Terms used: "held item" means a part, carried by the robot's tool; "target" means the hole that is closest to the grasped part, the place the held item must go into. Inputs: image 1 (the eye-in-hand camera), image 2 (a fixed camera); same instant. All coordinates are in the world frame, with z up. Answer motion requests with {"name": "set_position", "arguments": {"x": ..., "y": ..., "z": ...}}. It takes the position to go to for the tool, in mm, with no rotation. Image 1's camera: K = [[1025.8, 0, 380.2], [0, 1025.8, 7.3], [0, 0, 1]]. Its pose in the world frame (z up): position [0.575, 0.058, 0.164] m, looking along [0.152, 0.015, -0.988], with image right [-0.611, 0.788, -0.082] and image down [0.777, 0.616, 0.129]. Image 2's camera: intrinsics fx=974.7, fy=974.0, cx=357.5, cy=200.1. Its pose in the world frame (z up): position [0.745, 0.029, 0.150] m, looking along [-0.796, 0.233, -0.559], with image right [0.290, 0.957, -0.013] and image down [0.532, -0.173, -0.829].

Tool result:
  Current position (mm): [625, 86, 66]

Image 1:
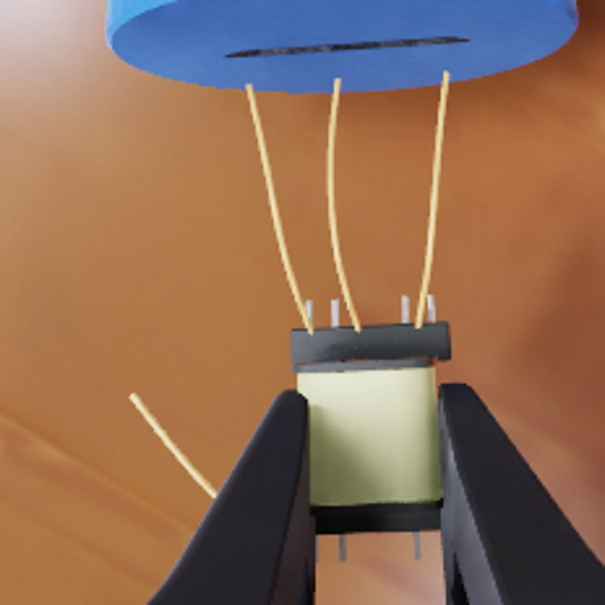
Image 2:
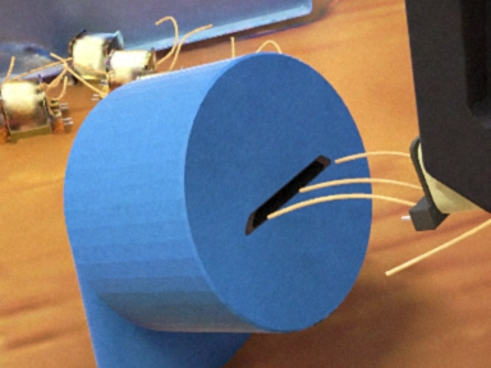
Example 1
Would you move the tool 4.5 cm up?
{"name": "set_position", "arguments": {"x": 625, "y": 86, "z": 111}}
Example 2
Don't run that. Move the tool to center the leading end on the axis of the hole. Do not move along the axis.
{"name": "set_position", "arguments": {"x": 625, "y": 86, "z": 66}}
